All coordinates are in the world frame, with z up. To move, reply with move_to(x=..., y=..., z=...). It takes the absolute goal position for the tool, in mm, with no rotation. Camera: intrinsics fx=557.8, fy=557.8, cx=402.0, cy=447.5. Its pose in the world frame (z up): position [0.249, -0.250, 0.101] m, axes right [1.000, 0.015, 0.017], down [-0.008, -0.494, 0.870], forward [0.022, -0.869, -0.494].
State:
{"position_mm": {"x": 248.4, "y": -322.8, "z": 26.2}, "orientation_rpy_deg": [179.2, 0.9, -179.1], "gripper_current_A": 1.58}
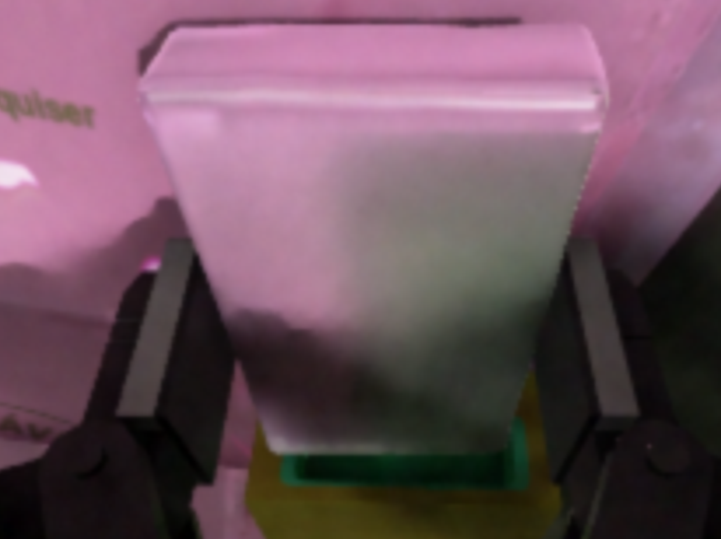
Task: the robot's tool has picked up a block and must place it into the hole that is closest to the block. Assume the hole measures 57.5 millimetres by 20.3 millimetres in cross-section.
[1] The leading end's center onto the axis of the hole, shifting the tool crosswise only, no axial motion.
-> move_to(x=253.0, y=-322.8, z=25.8)
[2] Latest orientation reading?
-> [179.2, 0.9, -179.1]
